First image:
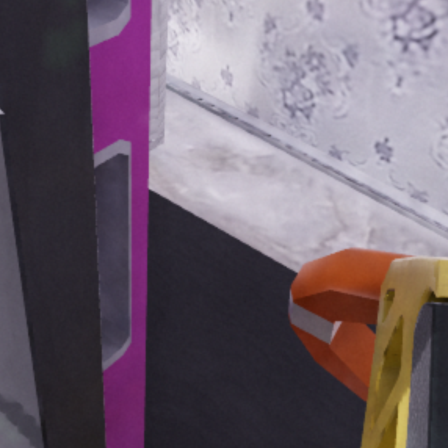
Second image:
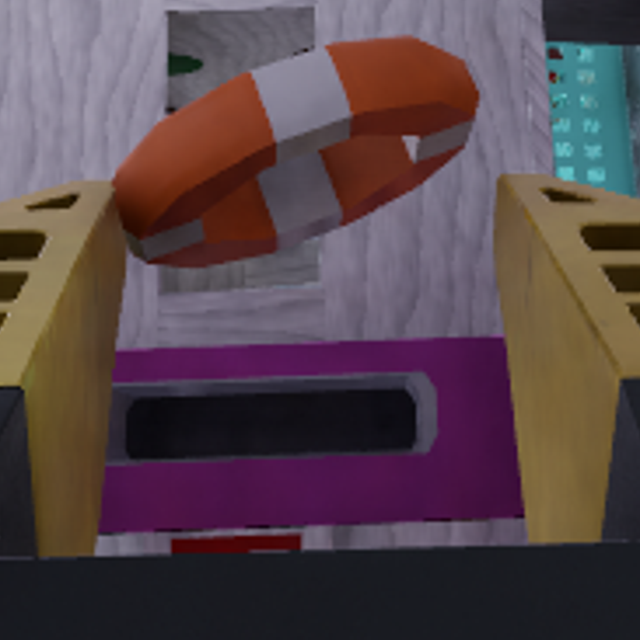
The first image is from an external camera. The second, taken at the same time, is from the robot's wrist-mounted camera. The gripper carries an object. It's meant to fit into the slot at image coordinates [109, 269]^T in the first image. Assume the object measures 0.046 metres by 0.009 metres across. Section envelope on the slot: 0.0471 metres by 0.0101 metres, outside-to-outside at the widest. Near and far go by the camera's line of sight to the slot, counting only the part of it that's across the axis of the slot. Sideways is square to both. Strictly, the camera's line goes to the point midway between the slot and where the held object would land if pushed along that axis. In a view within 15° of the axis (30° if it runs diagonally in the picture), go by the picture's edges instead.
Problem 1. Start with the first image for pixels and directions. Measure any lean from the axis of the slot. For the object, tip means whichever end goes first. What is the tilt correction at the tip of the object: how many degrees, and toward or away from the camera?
7° away from the camera

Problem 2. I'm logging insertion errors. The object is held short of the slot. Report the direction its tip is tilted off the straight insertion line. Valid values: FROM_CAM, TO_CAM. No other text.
TO_CAM

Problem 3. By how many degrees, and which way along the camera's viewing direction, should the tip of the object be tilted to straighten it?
7° away from the camera

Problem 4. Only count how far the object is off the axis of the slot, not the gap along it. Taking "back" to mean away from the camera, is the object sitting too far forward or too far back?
too far back

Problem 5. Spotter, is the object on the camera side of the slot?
No

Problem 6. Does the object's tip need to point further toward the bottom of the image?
No

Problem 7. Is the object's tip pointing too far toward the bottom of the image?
Yes

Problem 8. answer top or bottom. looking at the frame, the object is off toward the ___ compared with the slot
top
